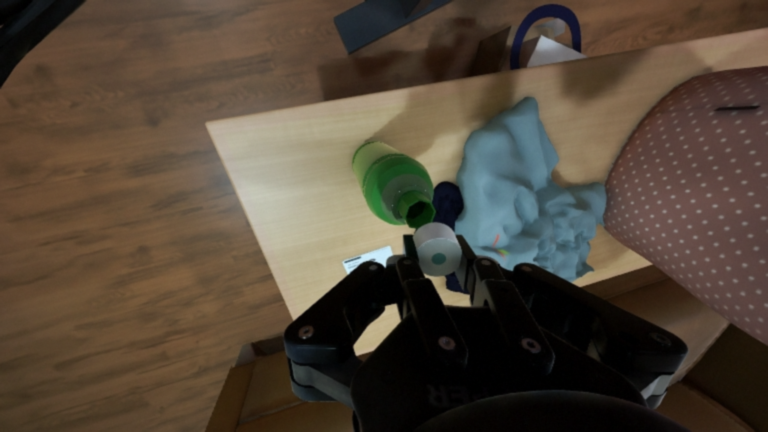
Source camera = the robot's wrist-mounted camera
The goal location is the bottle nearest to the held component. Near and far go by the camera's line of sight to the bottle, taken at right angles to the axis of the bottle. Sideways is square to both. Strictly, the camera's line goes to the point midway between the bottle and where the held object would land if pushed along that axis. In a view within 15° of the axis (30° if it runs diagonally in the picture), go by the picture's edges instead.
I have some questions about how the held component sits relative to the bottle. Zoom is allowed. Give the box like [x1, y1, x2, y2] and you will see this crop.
[380, 170, 490, 280]
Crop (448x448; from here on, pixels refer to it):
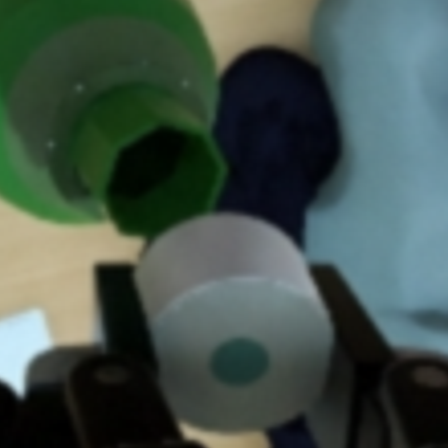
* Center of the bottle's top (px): (163, 181)
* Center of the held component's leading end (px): (217, 287)
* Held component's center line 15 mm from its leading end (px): (232, 340)
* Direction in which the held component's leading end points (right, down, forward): [0.02, -0.46, 0.89]
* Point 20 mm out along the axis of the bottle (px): (205, 229)
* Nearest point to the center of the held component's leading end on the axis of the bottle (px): (196, 218)
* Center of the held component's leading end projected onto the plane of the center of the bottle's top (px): (184, 247)
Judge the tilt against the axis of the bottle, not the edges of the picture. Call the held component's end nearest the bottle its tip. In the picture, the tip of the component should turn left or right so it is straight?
left
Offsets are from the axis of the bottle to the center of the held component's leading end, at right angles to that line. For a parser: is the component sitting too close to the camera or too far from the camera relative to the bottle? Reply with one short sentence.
It is too far from the camera.
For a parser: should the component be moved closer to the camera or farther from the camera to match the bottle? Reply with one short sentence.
It should be moved closer to the camera.
